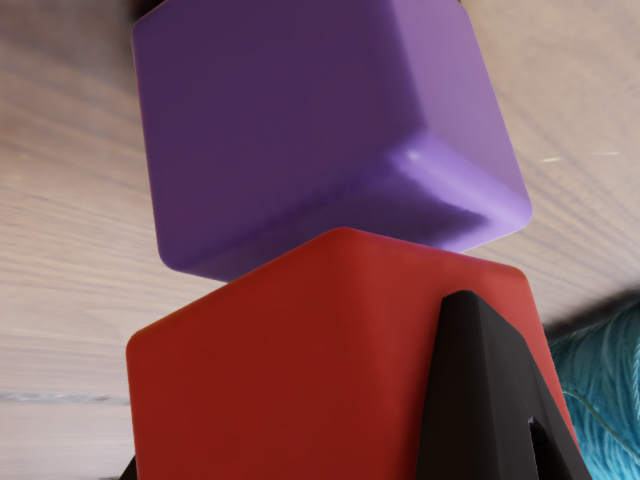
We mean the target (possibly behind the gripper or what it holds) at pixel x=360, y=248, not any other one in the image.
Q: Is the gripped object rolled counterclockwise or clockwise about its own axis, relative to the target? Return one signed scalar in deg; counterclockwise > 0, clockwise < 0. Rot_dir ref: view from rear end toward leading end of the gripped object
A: 9
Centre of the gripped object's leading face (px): [327, 297]
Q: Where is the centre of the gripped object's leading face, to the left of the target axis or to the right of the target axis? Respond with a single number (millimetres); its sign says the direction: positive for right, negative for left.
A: -6
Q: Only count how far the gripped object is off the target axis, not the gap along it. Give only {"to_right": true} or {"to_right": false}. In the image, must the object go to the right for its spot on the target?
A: {"to_right": true}
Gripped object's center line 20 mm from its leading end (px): [357, 443]
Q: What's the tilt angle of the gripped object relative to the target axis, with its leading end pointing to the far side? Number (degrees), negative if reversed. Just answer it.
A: 0
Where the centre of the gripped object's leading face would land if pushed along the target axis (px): [318, 255]
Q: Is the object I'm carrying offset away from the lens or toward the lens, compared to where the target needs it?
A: It's offset toward the lens.
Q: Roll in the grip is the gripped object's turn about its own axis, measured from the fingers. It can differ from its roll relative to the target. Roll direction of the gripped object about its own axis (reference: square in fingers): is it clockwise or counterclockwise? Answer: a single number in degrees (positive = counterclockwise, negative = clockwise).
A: 7
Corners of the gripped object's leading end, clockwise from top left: [118, 333], [338, 215], [525, 262], [321, 344]
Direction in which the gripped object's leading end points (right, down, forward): [-0.19, -0.92, 0.35]
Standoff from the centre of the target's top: 6 mm
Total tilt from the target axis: 1 deg
